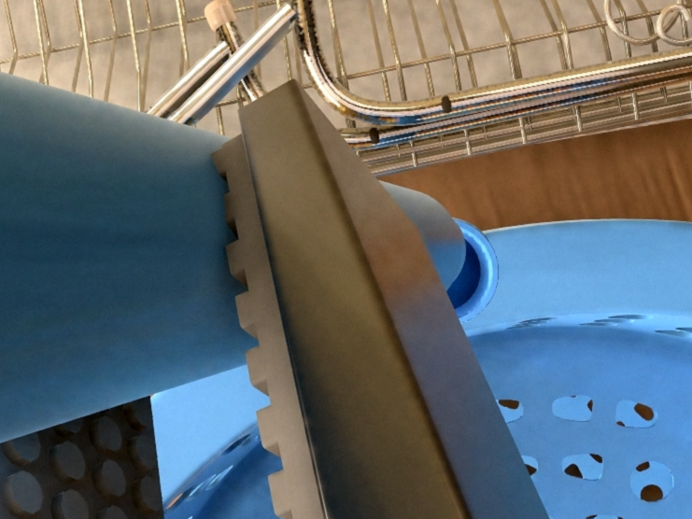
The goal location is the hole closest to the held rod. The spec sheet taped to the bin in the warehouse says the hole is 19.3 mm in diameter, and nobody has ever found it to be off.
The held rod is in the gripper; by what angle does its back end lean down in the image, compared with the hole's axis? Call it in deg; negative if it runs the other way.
1
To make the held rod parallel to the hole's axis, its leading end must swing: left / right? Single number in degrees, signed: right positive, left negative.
-12
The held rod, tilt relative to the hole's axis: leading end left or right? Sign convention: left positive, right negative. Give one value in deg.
-12
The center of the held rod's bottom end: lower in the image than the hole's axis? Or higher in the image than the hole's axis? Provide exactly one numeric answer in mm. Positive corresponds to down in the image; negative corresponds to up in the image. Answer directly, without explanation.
-4.3
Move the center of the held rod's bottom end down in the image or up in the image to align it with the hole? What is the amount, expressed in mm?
Down, 4.3 mm
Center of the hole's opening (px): [443, 272]
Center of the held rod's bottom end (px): [420, 250]
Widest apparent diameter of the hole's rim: 96 px
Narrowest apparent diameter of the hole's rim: 94 px
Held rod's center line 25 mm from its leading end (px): [390, 251]
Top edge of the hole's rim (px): [443, 225]
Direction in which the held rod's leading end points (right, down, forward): [0.36, -0.05, 0.93]
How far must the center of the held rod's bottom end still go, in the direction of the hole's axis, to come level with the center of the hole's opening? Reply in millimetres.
Hard to tell from nearly end-on: roughly 2 to 23 mm. A side view would settle it.
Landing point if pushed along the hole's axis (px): [419, 251]
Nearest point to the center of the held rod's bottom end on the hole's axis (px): [446, 273]
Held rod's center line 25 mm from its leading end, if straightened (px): [423, 248]
